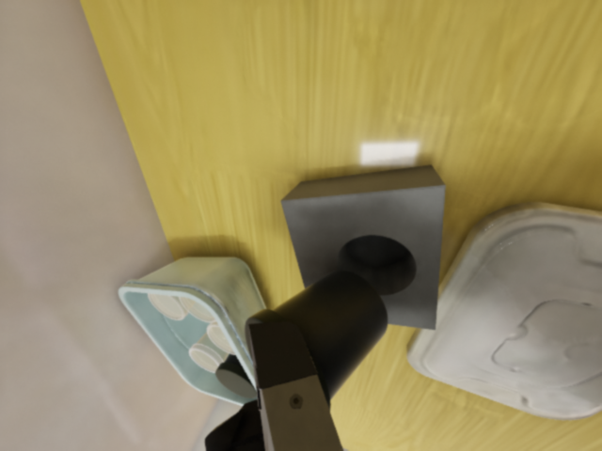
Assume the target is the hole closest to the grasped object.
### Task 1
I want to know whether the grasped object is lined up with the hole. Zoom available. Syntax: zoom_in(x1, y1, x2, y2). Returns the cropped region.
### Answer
zoom_in(260, 190, 470, 400)
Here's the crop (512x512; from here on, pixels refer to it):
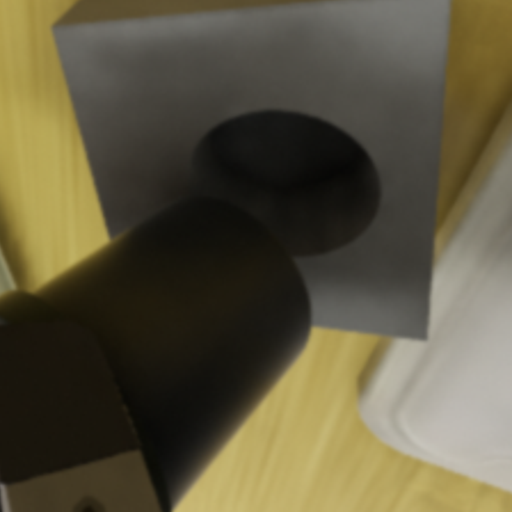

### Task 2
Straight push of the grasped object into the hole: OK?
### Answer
Not yet. Tilt the grasped object's tail end 27.4° to the right and 6.7° further from the camera, pivoting on its leading end. Move the grasped object 1.16 cm to the right and 2.17 cm nearer to the camera. Then guide it straight in.
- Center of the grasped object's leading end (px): (228, 276)
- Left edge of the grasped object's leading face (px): (160, 235)
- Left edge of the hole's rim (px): (187, 173)
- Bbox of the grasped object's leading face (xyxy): [160, 192, 314, 360]
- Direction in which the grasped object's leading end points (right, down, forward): [0.73, -0.27, 0.63]
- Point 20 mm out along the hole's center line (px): (274, 233)
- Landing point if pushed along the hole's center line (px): (235, 232)
